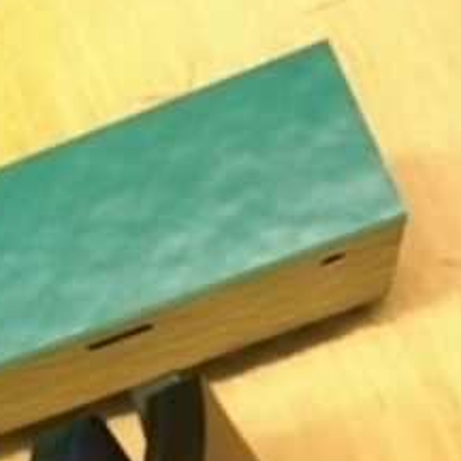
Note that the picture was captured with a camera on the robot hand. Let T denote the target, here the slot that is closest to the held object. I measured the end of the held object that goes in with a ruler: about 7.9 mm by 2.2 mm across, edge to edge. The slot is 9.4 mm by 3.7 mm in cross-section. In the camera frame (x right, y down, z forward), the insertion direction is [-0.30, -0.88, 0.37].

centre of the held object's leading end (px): (155, 377)
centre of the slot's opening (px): (119, 337)
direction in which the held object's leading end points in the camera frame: [-0.29, -0.87, 0.39]
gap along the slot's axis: 7 mm
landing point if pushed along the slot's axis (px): (139, 324)
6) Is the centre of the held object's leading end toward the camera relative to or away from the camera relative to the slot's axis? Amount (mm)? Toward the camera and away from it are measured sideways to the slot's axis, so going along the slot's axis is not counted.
4 mm toward
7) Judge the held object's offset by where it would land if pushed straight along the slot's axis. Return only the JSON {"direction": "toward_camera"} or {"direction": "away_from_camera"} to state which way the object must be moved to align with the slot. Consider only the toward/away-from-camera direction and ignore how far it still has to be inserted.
{"direction": "away_from_camera"}
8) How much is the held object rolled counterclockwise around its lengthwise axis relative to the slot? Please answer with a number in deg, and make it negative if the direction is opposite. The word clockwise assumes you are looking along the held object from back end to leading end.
22
